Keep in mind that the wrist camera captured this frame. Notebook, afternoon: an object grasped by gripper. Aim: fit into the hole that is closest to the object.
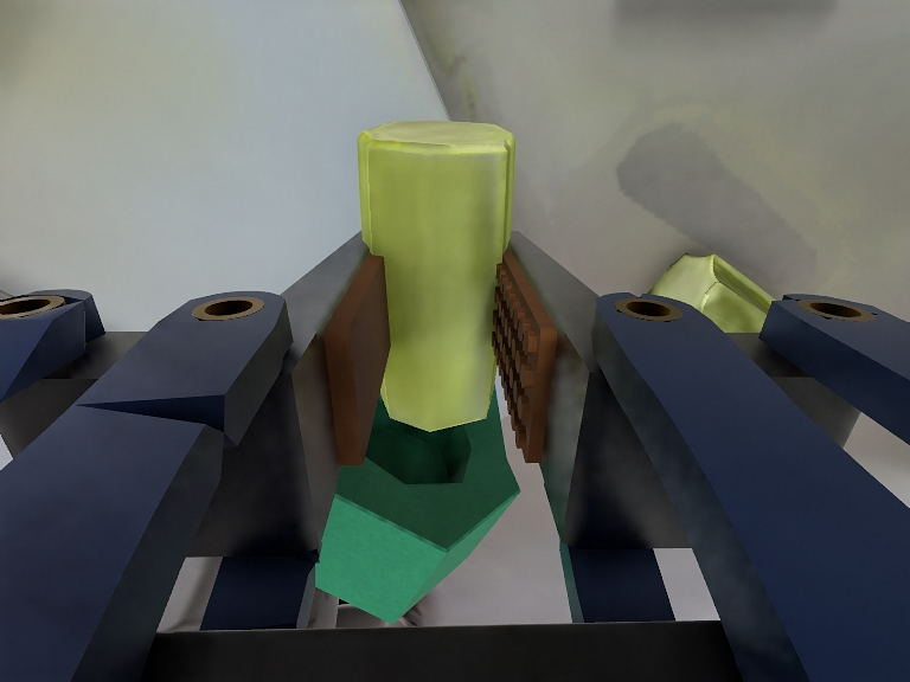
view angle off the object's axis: 49°
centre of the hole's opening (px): [417, 436]
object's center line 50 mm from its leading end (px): [441, 204]

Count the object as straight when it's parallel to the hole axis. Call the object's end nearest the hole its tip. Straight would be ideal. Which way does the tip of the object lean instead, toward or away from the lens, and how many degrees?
Away from the lens, 9°

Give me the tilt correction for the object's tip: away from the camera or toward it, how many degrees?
Toward the camera, 9°
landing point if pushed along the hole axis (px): [419, 429]

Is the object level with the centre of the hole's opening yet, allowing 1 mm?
no

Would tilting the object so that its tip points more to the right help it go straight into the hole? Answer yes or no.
no

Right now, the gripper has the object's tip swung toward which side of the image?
Right
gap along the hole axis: 14 mm

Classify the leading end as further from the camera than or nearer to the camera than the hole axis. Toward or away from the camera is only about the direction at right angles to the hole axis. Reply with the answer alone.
further

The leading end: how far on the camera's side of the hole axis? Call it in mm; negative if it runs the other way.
-3
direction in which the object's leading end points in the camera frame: [-0.03, 0.82, 0.57]
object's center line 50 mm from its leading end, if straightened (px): [533, 222]
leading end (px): [438, 393]

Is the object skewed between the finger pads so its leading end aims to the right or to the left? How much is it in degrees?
0°
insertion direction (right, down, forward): [-0.41, 0.77, 0.49]
